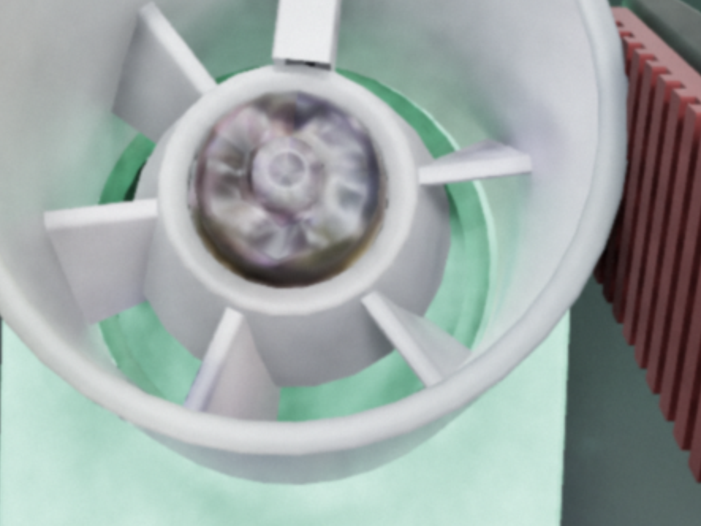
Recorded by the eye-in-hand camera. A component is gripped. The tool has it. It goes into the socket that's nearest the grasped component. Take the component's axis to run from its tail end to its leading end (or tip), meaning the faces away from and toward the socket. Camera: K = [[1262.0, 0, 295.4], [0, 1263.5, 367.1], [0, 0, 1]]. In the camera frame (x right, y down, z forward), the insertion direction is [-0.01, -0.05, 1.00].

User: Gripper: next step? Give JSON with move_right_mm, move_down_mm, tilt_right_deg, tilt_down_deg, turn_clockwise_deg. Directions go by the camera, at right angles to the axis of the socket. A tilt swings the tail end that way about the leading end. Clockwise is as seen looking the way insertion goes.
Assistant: {"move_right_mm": -0.1, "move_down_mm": -0.2, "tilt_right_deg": 1, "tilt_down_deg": 11, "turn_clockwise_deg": 0}
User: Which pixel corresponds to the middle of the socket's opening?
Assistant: (290, 264)
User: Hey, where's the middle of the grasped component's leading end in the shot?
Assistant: (292, 260)
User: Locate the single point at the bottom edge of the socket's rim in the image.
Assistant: (290, 464)
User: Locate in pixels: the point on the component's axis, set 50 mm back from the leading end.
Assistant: (283, 127)
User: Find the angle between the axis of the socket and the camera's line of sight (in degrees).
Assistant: 2°
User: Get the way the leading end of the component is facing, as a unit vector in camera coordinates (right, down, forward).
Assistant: [0.01, 0.14, 0.99]
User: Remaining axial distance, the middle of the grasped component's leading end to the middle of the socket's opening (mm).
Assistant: Unclear from nearly end-on: roughly 12 to 31 mm. A look from the side would settle it.
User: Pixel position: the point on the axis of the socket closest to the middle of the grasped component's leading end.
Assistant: (291, 258)
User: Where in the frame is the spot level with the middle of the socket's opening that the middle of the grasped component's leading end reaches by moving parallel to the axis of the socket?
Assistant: (290, 265)
